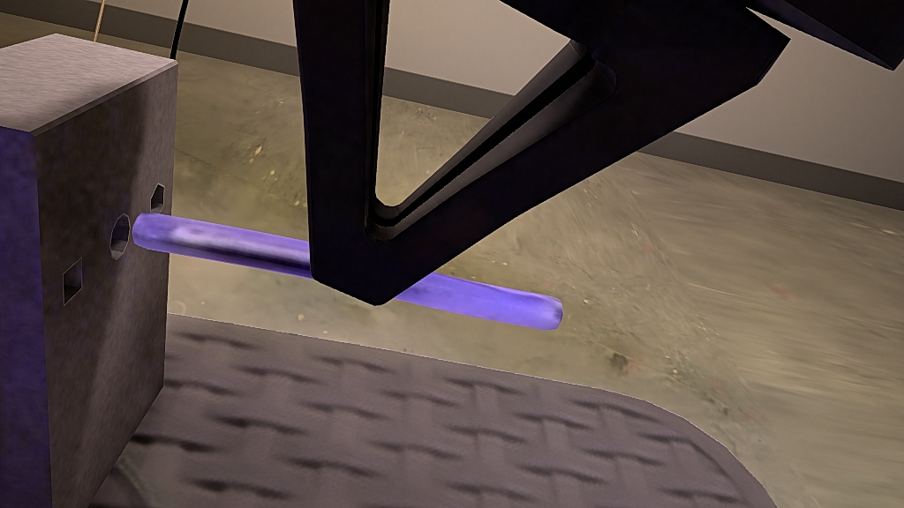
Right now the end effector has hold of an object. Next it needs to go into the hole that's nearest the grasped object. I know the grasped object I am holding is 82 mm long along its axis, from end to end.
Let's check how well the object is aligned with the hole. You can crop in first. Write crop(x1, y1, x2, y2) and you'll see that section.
crop(80, 90, 350, 360)
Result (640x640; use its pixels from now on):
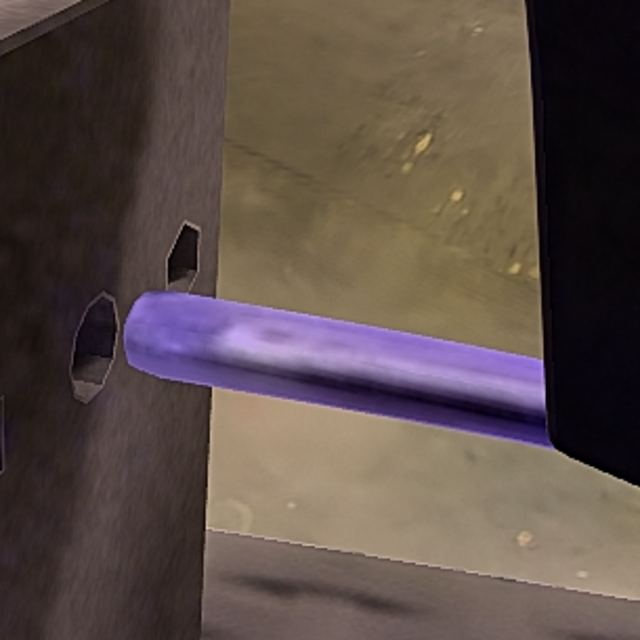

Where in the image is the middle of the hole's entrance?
[95, 347]

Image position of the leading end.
[130, 327]

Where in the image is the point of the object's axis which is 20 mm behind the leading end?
[388, 380]

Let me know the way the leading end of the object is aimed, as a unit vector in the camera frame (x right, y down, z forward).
[-0.97, -0.21, -0.09]

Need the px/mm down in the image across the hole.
12.7

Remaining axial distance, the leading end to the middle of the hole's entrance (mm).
2.9 mm

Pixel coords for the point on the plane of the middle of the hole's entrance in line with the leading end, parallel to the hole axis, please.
[92, 320]

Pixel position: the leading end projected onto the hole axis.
[132, 354]

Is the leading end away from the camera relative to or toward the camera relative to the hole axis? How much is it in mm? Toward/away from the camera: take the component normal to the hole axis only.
toward, 1.7 mm

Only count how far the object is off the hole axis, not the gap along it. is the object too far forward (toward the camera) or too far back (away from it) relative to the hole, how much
too far forward, 1.7 mm

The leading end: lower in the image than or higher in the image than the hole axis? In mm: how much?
higher, 2.1 mm

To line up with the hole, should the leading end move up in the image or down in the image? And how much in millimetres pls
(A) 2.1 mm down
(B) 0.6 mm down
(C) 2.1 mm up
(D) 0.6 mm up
A

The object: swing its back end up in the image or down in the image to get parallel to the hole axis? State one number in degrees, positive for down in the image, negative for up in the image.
0
